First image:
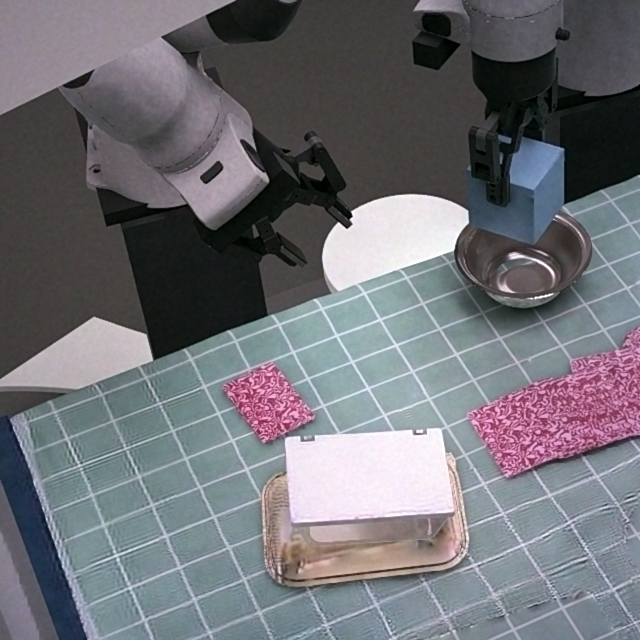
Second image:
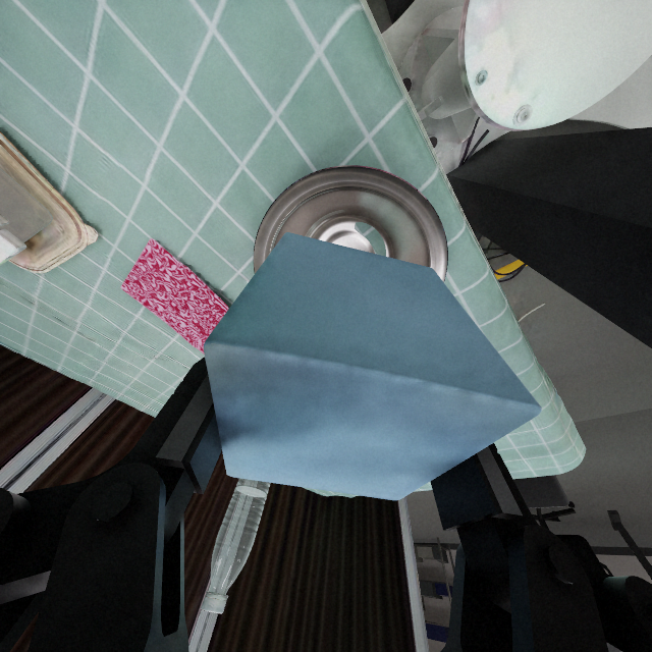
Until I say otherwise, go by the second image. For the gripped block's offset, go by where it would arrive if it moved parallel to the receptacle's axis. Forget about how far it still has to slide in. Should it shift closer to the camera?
No
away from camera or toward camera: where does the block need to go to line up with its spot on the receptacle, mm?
away from camera, 6 mm
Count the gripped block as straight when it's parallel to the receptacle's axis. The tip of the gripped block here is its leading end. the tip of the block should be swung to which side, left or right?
right
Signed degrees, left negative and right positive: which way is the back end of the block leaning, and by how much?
+3.1°
